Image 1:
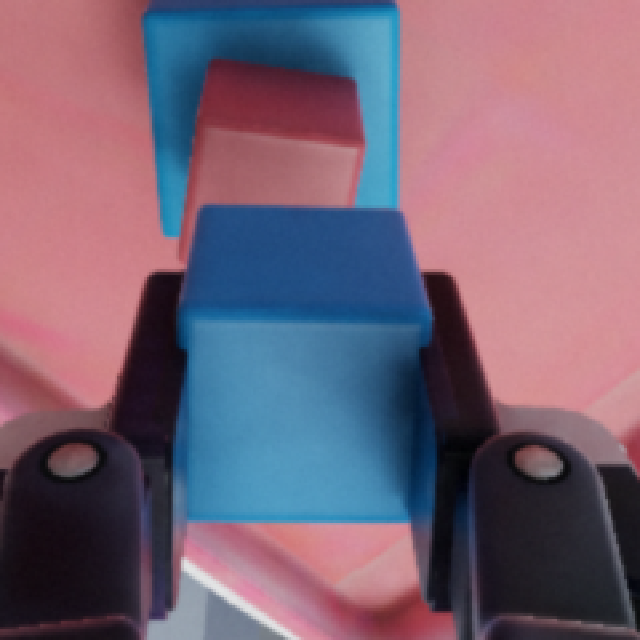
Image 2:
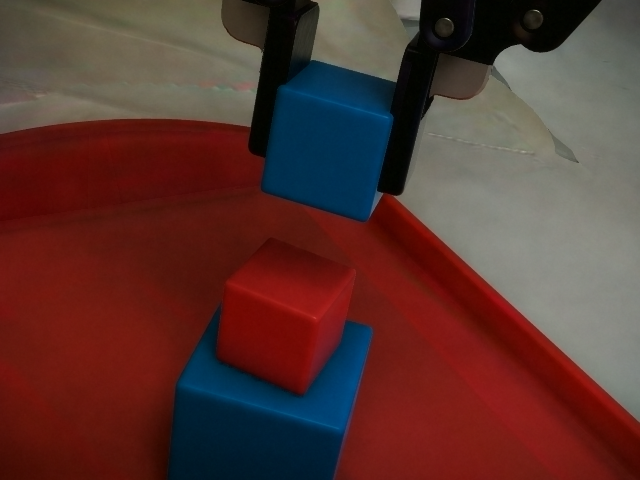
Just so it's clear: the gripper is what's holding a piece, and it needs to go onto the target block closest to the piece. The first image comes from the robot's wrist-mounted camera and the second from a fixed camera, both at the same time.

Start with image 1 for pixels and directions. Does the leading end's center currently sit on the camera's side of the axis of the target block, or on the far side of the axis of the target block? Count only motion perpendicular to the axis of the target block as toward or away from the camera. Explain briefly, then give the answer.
Image 1: leading end at (297, 295), target block at (269, 206)
Image 2: leading end at (326, 188), target block at (292, 274)
Let g be the gap along the axis, d the offset away from image 1's camera, and s the offset to the right in image 1
s ≈ 4.7 mm
In image 1 it looks 12.6 mm out along the axis: 0.5 g + 0.87 d - 0.02 s = 12.6
In image 2 it looks 24.1 mm out along the axis: 0.81 g - 0.57 d - 0.11 s = 24.1
Solving: g = 29.0 mm, d = -2.0 mm
Answer: Camera's side

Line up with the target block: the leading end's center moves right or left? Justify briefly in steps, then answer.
Leading end at (297, 295), target block at (269, 206)
Gap along the axis ≈ 28.9 mm
Pushed straight on, it lands at (297, 196)
Its miss has a component of 27.1 px right
Scale that way ≈ 5.83 px/mm
Offset = 27.1 / 5.83 = 4.6 mm
Answer: Left

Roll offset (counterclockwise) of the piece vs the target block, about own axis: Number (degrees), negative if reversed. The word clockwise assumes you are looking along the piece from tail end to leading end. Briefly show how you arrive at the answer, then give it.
Across its leading end, its midline runs from (196, 293) to (398, 297)
Matched to the target block, that would run from (197, 282) to (396, 309)
So it's rolled about 7° counterclockwise
Answer: 7

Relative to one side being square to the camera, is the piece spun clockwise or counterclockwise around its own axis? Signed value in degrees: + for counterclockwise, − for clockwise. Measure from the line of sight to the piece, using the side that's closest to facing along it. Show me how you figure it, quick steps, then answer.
Across its leading end, its midline runs from (196, 293) to (398, 297)
Square to the camera, that would run from (196, 299) to (398, 292)
So it's rolled about 3° clockwise
Answer: -3

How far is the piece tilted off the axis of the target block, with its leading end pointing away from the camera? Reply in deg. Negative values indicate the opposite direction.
5

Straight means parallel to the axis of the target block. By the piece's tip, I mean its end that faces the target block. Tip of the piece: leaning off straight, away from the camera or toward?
Away
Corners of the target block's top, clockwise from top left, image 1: (196, 117), (368, 142), (338, 287), (174, 266)
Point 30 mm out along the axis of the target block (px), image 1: (265, 311)
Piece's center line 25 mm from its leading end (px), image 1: (300, 401)
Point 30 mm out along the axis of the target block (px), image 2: (308, 183)
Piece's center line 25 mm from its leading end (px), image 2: (345, 100)
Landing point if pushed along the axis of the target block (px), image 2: (310, 275)
